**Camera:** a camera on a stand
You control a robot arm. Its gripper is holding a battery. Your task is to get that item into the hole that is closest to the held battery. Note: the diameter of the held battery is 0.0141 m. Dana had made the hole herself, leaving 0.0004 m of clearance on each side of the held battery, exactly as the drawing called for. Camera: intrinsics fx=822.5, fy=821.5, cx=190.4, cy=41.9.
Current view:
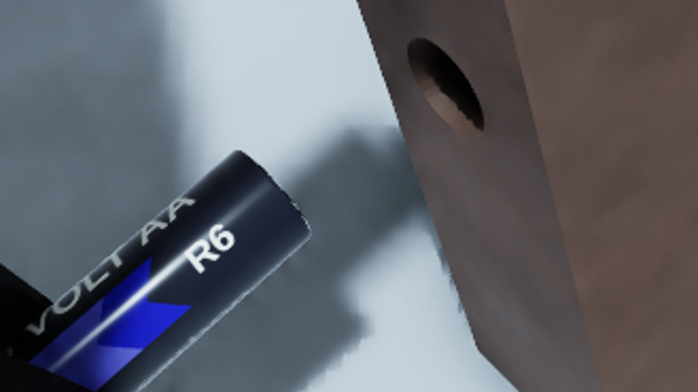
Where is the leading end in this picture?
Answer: [275, 190]

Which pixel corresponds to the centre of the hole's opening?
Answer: [443, 87]

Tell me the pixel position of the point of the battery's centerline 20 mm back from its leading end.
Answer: [150, 299]

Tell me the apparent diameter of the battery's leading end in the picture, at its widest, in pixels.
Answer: 116

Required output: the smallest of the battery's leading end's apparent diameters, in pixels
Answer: 17

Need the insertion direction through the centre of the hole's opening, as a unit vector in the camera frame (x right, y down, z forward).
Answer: [0.86, -0.49, 0.16]

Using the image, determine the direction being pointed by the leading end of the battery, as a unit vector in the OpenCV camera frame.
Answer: [0.76, -0.62, 0.18]

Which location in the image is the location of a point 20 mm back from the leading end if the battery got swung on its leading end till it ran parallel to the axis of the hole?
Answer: [135, 276]

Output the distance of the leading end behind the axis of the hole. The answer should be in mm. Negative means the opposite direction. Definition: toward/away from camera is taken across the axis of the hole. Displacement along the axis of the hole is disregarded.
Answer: 0.3

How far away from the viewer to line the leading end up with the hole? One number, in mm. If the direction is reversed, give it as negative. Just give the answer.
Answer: -0.3

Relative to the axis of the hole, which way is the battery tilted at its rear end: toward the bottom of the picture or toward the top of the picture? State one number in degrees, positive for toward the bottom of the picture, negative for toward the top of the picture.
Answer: 9.2
